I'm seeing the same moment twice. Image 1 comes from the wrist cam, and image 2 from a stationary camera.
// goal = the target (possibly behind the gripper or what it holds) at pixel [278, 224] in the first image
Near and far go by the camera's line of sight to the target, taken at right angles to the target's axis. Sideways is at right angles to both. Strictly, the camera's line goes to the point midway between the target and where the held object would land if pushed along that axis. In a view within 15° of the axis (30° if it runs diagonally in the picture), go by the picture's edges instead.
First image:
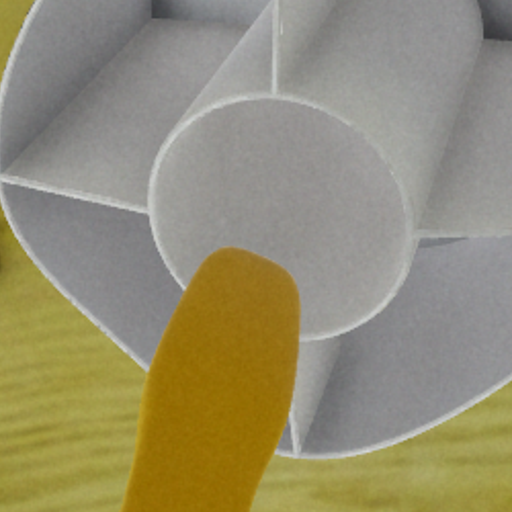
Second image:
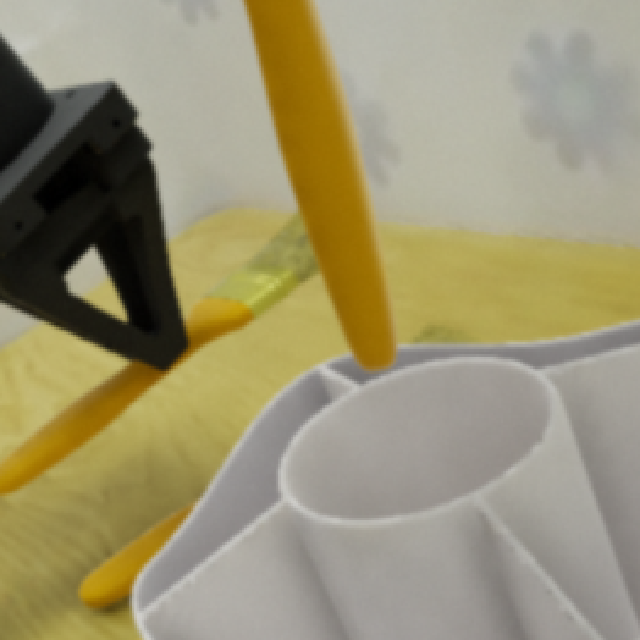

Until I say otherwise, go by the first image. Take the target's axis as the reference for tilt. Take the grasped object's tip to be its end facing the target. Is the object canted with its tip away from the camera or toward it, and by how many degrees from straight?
Tip away from the camera, 7°

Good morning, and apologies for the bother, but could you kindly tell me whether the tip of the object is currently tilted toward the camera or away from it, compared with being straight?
Away

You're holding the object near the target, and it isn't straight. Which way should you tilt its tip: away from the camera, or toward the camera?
toward

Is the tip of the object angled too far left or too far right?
Too far left
